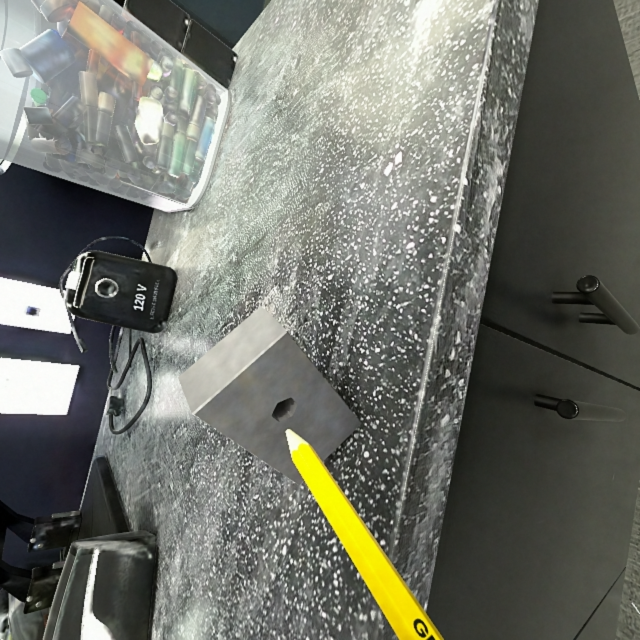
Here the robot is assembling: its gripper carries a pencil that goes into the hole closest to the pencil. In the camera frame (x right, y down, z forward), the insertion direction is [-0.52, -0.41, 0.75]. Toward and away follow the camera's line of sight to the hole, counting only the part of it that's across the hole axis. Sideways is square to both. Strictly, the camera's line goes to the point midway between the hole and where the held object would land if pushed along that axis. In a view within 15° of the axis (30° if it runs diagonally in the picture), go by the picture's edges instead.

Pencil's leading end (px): [287, 430]

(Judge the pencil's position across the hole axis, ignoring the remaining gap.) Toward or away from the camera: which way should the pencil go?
Away from the camera

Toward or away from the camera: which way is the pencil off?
Toward the camera
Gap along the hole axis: 10.7 mm
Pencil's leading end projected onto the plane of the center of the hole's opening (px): [274, 411]

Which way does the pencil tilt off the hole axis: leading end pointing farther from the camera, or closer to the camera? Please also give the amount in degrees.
Farther, 1°

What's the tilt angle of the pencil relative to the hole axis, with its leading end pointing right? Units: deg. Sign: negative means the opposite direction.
1

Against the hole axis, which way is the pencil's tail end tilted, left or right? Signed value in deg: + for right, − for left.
-1
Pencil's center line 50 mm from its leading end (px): [379, 574]
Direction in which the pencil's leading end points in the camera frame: [-0.50, -0.41, 0.76]
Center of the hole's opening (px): [285, 409]
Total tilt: 2°
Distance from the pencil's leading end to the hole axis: 4.3 mm
